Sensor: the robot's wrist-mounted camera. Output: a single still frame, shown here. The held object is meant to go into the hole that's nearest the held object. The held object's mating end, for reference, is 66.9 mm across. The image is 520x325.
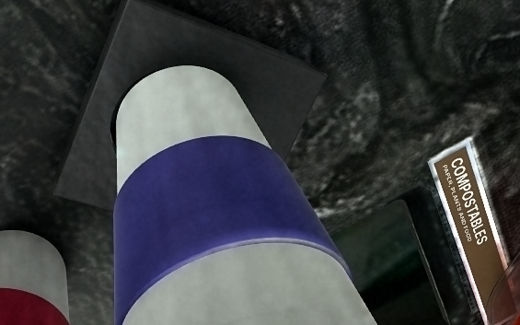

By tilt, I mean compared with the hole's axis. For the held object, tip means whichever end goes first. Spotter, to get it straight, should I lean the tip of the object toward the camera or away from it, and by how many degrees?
Away from the camera, 16°

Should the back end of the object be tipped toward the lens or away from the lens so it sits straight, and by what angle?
Toward the lens, 16°

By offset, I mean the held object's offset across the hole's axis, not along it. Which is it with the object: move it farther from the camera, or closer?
Move it farther from the camera, 10.0 mm.

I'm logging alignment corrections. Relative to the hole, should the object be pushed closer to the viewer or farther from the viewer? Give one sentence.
It should be pushed farther from the viewer.

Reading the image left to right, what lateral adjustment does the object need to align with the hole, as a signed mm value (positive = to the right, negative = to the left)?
-4.8 mm
